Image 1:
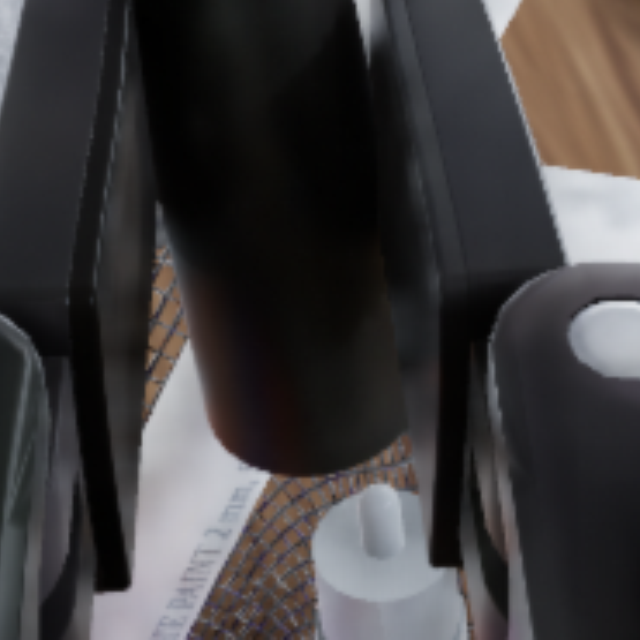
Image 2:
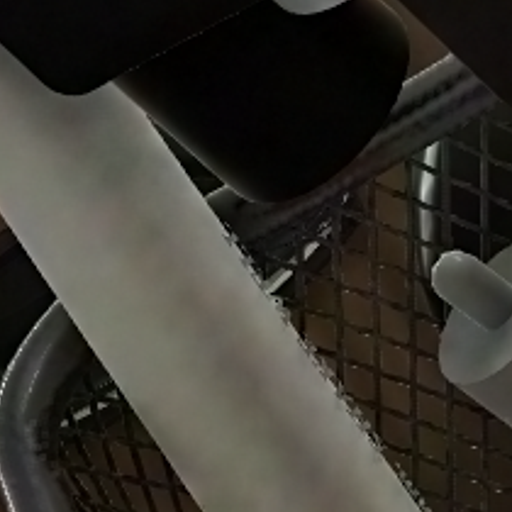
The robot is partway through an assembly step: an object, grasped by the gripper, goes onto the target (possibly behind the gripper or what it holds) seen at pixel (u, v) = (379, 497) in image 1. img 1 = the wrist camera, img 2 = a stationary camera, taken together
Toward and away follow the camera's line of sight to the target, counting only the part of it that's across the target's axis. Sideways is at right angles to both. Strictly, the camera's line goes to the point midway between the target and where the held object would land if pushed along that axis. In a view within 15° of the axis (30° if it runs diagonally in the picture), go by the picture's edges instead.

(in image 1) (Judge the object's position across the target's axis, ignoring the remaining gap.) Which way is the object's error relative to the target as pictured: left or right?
Left

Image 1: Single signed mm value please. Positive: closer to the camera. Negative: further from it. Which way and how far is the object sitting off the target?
1.4

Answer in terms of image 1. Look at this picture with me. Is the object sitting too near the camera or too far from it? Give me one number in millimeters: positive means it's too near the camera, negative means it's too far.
+1.4 mm

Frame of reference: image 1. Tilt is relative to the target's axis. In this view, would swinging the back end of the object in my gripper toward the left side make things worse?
Yes

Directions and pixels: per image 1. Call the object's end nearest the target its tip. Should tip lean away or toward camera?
away

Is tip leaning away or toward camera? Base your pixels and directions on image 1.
toward

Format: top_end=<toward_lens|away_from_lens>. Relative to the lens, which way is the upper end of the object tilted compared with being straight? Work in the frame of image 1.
top_end=away_from_lens
